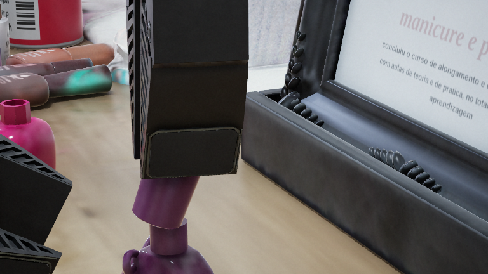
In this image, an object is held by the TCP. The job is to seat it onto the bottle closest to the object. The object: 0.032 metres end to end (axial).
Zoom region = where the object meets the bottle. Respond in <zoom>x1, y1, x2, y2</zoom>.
<zoom>80, 154, 200, 274</zoom>
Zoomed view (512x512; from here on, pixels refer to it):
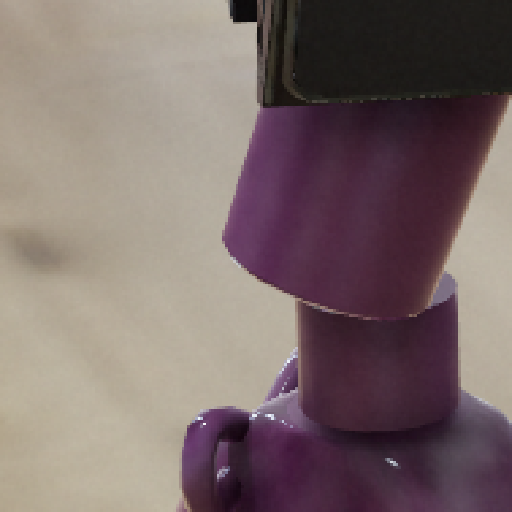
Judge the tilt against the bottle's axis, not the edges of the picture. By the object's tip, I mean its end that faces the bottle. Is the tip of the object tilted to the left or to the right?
The tip is tilted to the left.
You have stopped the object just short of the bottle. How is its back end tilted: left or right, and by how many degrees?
Right, 20°
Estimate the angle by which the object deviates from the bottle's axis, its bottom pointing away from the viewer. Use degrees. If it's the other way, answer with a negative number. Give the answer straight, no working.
-1
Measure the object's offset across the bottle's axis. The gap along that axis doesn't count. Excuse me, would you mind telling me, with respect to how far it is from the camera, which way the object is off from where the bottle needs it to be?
Too near the camera
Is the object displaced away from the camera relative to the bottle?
No
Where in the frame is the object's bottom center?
(323,276)
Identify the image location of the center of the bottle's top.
(376,287)
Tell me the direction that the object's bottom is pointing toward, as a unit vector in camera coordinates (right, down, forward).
[-0.33, 0.92, 0.22]
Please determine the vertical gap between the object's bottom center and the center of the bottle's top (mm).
4
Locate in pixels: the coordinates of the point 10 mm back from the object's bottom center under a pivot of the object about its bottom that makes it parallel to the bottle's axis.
(319,139)
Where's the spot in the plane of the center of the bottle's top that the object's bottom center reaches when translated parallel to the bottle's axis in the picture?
(325,332)
